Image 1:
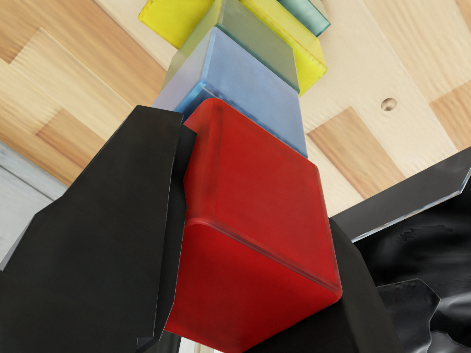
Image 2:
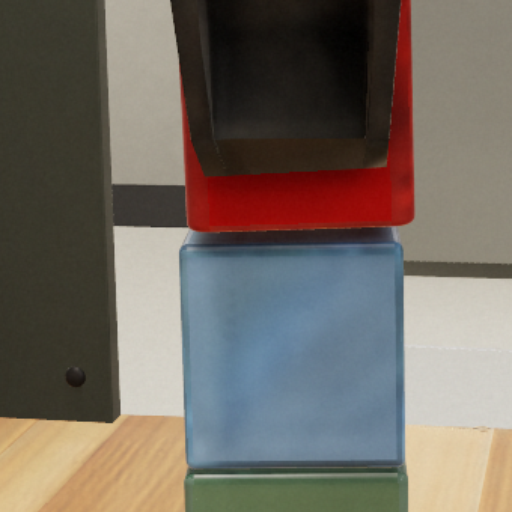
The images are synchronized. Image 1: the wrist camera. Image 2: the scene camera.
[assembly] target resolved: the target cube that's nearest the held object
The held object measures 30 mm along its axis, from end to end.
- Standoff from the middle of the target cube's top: 2.7 mm
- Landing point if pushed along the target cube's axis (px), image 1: (227, 167)

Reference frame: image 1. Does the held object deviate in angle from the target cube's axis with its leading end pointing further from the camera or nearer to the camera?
Nearer
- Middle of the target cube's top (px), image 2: (293, 221)
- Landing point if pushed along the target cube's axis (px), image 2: (302, 225)
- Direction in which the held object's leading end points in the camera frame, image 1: [0.03, -0.67, 0.75]
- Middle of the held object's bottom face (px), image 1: (226, 175)

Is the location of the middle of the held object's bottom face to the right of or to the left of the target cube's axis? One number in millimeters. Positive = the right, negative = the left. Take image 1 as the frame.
2.6

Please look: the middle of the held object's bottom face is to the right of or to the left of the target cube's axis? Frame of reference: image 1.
Right
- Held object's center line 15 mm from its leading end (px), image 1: (223, 228)
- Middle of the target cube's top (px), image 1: (215, 165)
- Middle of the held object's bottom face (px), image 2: (302, 205)
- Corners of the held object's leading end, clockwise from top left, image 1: (210, 89), (325, 169), (238, 237), (132, 180)

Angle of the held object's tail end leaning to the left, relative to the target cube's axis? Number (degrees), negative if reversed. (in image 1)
-1
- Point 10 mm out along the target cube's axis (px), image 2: (292, 149)
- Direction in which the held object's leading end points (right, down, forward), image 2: [0.03, 0.98, 0.19]
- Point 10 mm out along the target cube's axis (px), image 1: (212, 196)
